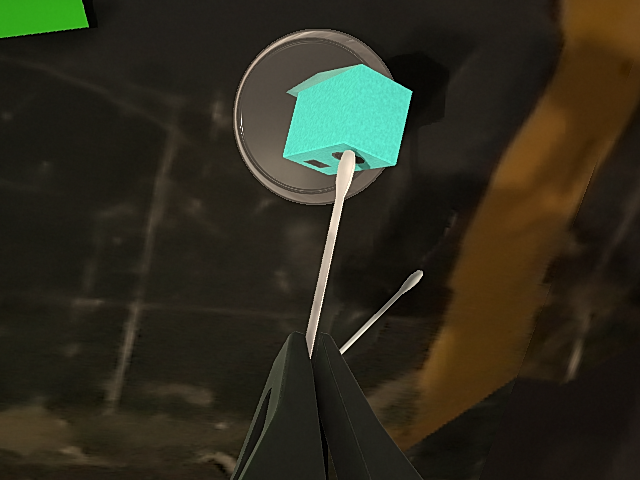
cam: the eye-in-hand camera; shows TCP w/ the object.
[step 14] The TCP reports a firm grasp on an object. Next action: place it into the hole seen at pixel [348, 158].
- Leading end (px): (350, 150)
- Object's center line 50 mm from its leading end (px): (315, 313)

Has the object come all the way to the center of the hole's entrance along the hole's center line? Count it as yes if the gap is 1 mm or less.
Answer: Yes
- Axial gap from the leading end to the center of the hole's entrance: 0.1 mm
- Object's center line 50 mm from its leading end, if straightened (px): (310, 316)
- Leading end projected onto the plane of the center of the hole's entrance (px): (350, 149)

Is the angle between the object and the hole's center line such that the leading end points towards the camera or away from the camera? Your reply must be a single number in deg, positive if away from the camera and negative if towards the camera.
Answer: 15.5

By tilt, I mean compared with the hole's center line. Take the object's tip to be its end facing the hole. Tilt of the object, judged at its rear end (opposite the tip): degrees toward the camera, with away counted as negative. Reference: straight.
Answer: 15.5°

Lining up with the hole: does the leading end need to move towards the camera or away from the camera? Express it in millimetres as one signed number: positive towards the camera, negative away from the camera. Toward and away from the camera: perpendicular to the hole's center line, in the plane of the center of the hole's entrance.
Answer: -9.5

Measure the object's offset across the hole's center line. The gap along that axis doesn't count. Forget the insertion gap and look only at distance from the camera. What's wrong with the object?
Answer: Too close to the camera.
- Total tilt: 15.6°
